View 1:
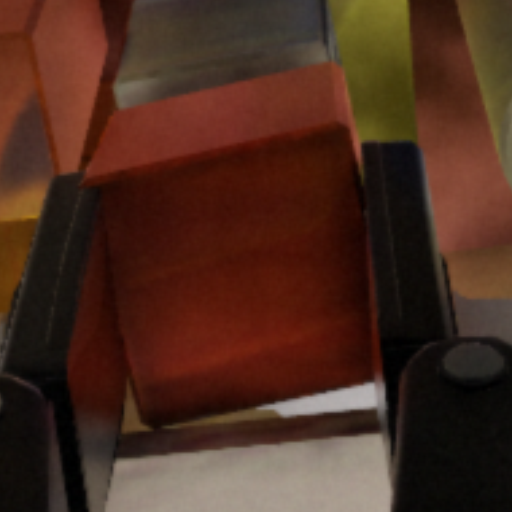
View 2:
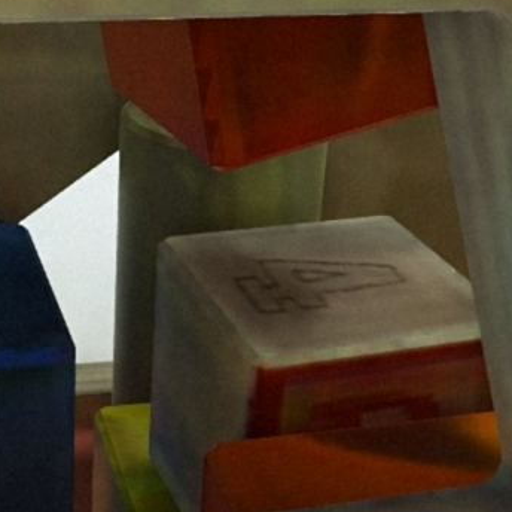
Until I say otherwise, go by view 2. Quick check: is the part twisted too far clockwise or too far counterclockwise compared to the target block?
counterclockwise

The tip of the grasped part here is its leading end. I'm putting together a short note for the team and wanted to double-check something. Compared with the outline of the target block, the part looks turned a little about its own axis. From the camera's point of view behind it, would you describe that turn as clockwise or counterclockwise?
Counterclockwise

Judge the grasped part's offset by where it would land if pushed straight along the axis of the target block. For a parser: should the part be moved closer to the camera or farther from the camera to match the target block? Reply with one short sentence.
It should be moved closer to the camera.

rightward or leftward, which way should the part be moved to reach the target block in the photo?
rightward

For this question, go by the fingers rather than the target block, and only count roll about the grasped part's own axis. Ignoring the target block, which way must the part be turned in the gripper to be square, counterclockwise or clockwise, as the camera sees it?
It must be turned clockwise in the gripper.

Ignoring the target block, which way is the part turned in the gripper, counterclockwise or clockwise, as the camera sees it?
It's turned counterclockwise in the gripper.

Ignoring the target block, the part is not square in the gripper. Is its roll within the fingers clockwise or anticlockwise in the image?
Anticlockwise

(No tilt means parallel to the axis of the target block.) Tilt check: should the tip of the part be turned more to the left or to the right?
left

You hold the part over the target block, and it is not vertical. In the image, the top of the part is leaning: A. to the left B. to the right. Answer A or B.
A

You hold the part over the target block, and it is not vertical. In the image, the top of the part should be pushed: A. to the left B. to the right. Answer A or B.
B

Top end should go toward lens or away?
away

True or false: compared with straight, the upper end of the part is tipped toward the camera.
True
